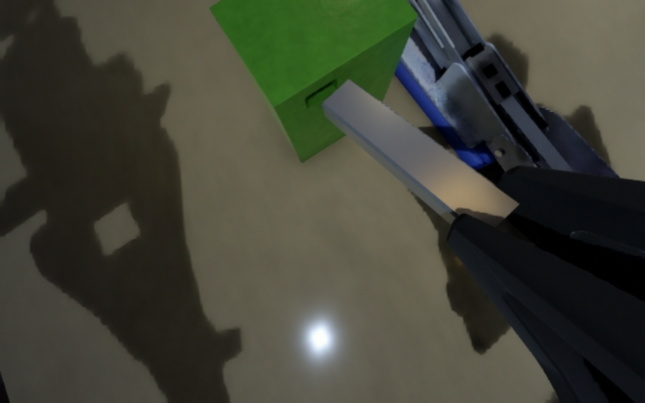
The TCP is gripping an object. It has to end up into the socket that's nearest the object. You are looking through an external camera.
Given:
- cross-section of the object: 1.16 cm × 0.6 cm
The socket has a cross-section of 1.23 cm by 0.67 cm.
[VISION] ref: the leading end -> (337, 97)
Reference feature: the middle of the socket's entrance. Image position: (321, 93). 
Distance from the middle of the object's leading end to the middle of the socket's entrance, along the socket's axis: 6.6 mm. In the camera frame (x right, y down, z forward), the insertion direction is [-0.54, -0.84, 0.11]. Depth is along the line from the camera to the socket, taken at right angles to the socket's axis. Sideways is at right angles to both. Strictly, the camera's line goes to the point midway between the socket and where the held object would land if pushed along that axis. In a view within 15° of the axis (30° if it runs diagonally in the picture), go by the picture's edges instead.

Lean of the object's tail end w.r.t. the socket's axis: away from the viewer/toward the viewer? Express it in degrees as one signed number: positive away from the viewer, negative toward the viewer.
-10.7
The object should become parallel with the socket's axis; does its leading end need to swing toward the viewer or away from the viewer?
toward
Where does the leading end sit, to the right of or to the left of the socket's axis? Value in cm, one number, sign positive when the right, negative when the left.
0.32
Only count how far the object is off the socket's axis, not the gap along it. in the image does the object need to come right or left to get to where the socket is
left
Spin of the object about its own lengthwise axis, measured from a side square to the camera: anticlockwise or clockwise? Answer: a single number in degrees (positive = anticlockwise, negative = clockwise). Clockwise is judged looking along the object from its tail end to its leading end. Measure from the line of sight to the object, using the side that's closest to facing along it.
-25.3
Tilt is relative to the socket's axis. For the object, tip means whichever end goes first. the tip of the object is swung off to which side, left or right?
left
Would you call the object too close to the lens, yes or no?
Yes
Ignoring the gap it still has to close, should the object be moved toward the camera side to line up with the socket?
No
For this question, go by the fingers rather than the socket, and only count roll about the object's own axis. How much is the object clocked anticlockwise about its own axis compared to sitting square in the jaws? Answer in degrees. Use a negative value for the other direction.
0.5
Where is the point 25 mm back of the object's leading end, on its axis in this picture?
(399, 147)
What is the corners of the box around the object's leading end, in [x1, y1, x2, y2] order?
[321, 77, 352, 116]
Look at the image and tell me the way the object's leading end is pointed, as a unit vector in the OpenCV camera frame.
[-0.64, -0.68, 0.34]
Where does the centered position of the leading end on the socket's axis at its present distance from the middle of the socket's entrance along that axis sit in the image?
(332, 109)
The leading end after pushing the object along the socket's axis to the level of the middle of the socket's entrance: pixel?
(325, 81)
